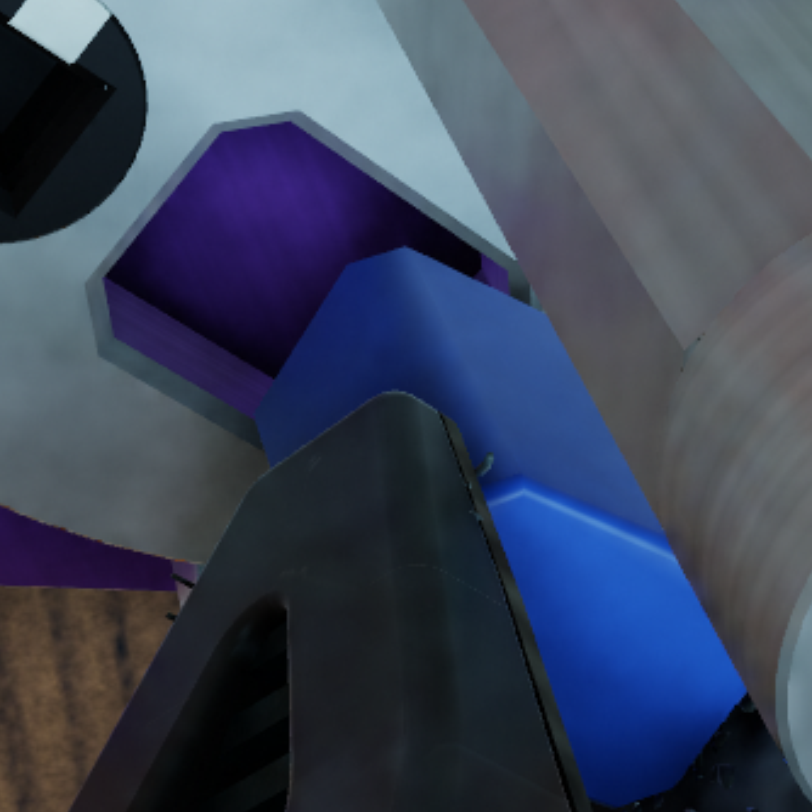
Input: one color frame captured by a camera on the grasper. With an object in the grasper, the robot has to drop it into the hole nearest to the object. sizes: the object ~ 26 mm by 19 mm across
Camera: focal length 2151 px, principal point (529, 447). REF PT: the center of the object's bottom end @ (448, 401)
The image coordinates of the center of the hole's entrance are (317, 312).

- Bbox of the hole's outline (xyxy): [96, 122, 525, 480]
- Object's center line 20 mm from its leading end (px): (522, 551)
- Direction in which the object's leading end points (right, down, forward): [-0.27, -0.51, 0.82]
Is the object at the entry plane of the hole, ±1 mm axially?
No
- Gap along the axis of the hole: 3.1 mm
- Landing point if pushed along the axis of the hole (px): (439, 379)
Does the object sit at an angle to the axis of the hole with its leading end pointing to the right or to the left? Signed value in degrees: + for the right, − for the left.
-1.2
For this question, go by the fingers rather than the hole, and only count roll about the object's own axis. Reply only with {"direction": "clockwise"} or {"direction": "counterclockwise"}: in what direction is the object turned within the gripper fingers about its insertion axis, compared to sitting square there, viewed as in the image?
{"direction": "counterclockwise"}
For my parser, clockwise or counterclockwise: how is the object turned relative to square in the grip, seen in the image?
counterclockwise
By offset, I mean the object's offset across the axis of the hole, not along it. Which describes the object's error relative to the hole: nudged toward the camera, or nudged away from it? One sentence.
It's nudged away from the camera.
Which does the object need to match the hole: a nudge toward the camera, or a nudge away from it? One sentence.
It needs a nudge toward the camera.
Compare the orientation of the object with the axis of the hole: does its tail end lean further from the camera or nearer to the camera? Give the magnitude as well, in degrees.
Nearer, 0.9°
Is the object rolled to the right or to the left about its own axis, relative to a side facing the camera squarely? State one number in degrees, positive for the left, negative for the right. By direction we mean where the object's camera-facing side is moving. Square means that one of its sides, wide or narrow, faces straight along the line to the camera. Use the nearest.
35.3
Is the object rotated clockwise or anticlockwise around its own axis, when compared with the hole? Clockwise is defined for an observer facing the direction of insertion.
Anticlockwise
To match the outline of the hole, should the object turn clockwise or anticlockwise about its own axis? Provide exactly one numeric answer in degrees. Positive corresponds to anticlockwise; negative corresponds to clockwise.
-7.8
